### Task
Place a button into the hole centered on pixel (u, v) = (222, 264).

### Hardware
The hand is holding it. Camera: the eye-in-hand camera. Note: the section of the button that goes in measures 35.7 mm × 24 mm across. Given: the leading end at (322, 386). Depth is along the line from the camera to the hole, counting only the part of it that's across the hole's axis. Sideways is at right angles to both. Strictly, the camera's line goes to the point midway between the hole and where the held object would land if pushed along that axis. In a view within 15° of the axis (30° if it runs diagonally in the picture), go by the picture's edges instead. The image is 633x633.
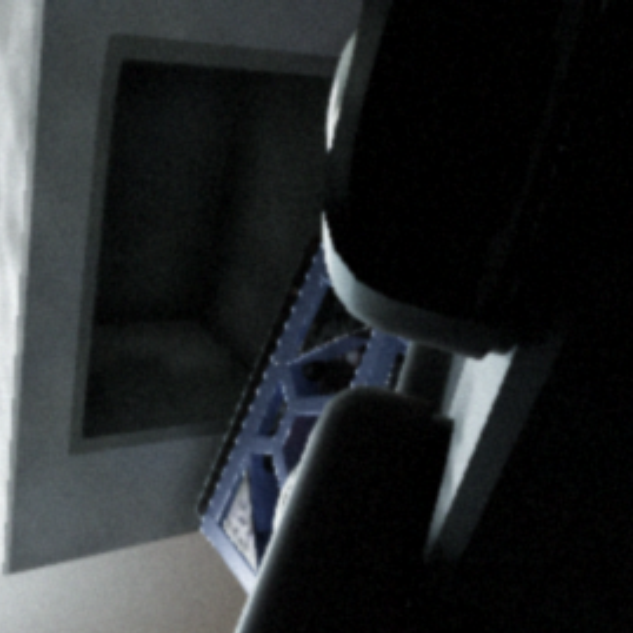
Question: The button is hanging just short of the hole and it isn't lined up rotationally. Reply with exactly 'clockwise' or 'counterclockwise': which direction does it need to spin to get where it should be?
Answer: counterclockwise
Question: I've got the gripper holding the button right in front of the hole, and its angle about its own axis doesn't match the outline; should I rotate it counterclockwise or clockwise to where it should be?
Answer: Rotate it 13° counterclockwise.
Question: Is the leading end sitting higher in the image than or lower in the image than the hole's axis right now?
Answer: Lower
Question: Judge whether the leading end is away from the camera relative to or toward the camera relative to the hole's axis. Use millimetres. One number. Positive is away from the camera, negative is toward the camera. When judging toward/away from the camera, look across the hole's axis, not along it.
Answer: 21.3
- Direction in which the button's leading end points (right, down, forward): [-0.57, -0.53, 0.63]
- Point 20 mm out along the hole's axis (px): (339, 367)
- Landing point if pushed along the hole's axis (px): (317, 382)
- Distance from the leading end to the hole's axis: 21.5 mm
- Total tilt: 0 degrees
